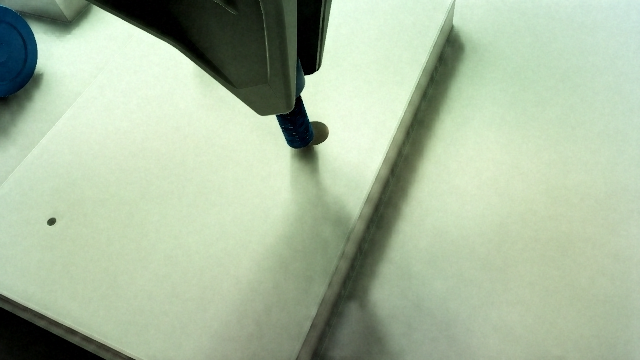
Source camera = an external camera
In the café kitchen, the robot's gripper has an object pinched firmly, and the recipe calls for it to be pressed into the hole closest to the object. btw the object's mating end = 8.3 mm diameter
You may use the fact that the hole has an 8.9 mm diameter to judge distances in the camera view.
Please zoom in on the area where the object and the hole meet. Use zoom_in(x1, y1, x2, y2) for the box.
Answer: zoom_in(240, 100, 340, 200)
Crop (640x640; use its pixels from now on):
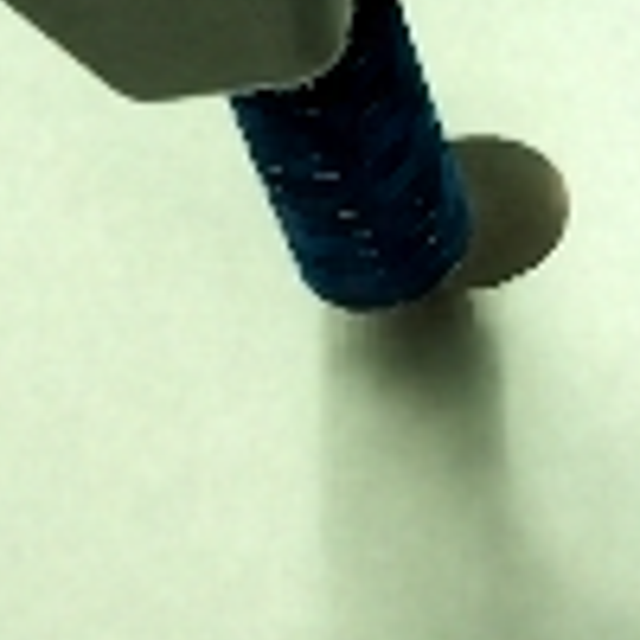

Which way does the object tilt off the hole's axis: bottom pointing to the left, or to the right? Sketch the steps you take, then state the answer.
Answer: Bottom at (386, 244)
10 mm back along its center line: (332, 92)
If it were straight, that would be at (351, 97)
The difference has a component of 17.3 px to the left
At about 23.68 px/mm, that's 17.3 / 23.68 = 0.7 mm
Its top leans asin(0.7 / 10) = 4° that way, so its bottom points to the right
=> right

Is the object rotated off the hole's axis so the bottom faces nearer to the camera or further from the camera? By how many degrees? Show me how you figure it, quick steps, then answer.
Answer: If it were straight, the object would be seen about 40° from end-on
It's seen about 43° from end-on
Its top leans 43 - 40 = 3° further from the camera, so its bottom points nearer to the camera
=> nearer, 3 degrees

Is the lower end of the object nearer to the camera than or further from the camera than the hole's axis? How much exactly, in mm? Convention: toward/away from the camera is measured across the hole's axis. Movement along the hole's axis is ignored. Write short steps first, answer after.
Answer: Bottom at (386, 244), hole at (471, 210)
Gap along the axis ≈ 3.1 mm
Pushed straight in, it lands at (396, 287)
Its miss has a component of 59.1 px nearer to the camera
Scale that way ≈ 16.92 px/mm
Offset = 59.1 / 16.92 = 3.5 mm
=> nearer, 3.5 mm
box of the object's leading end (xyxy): [297, 175, 475, 316]
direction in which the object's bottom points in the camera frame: [0.20, 0.58, 0.79]
